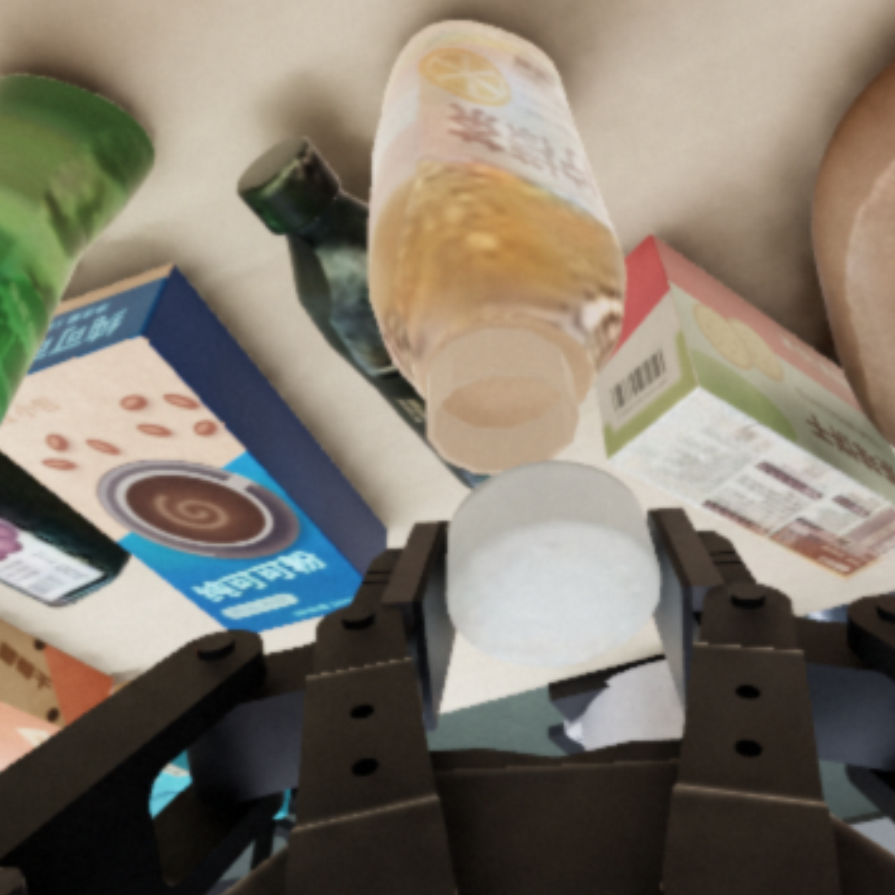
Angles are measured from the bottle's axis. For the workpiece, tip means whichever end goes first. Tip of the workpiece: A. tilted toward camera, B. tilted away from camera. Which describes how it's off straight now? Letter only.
B
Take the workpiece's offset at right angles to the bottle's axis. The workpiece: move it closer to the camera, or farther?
Closer
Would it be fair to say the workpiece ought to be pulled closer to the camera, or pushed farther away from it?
pulled
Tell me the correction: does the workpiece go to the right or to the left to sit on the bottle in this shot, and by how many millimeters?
To the left, 7 millimeters
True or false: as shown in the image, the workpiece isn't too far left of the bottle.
True
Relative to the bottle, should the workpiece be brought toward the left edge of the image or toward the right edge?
It should be brought toward the left edge.
